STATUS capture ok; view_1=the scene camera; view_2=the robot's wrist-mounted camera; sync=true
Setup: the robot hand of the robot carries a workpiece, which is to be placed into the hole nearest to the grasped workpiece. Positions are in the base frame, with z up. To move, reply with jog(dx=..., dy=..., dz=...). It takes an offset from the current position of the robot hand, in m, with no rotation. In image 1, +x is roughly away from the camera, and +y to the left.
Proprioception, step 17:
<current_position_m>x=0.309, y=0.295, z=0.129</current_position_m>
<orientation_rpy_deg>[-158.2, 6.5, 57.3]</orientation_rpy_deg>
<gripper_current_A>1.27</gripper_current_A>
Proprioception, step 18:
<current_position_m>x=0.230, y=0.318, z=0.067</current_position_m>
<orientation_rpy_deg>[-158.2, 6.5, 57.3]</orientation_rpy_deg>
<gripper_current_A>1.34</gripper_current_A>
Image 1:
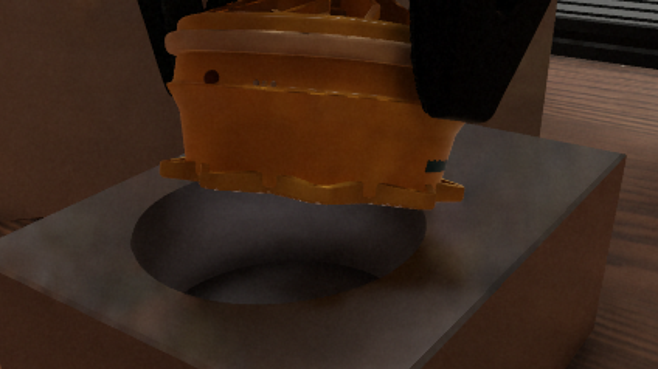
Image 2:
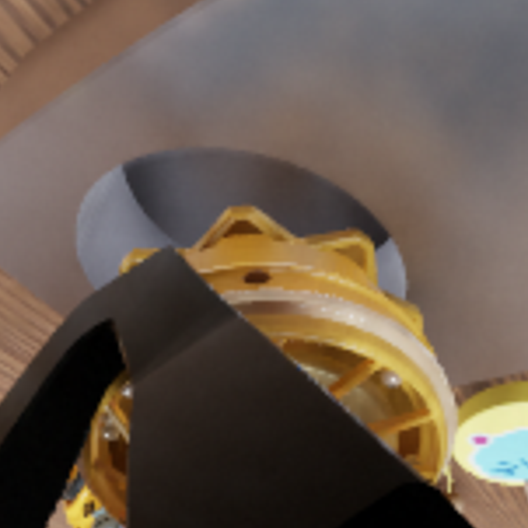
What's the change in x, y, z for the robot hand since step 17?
x=-0.079, y=0.023, z=-0.062
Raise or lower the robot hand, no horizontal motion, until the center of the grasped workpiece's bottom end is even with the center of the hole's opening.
jog(dx=0.000, dy=0.000, dz=-0.009)
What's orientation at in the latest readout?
[-158.2, 6.5, 57.3]
